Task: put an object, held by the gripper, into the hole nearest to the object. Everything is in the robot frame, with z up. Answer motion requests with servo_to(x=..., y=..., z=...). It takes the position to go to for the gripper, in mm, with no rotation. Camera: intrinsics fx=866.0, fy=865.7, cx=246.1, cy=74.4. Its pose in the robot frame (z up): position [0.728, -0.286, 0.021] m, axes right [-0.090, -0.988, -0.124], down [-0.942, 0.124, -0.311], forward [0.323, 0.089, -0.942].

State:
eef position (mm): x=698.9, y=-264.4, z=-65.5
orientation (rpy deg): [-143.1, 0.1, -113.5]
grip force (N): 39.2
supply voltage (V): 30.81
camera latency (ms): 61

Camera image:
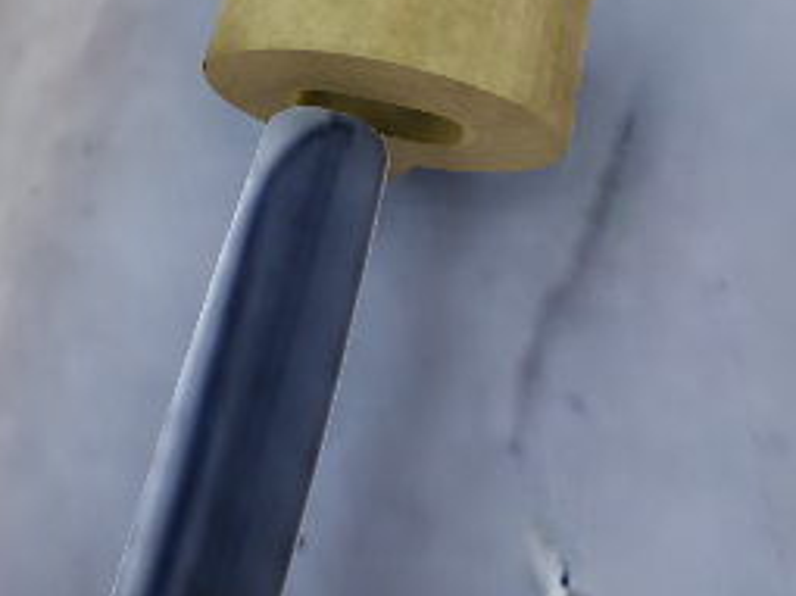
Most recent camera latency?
61 ms
